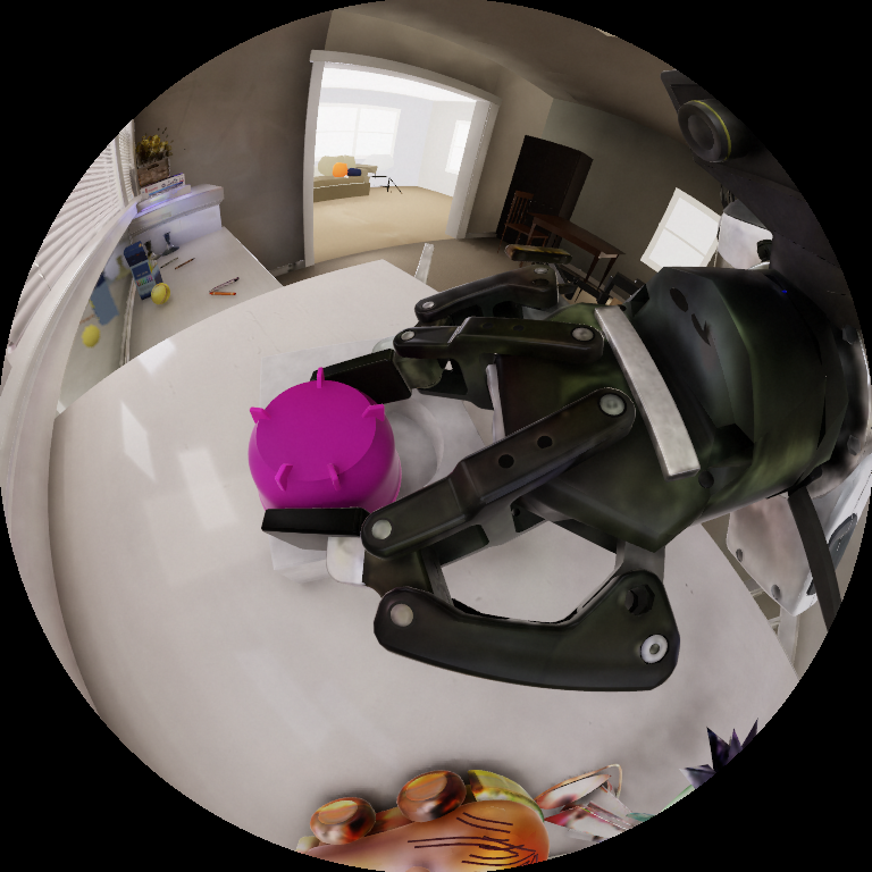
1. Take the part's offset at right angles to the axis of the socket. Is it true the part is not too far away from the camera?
Yes
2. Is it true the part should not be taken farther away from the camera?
No
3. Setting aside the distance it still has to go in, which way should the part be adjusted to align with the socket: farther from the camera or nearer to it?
Farther
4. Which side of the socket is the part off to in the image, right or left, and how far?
Left, 22.2 mm
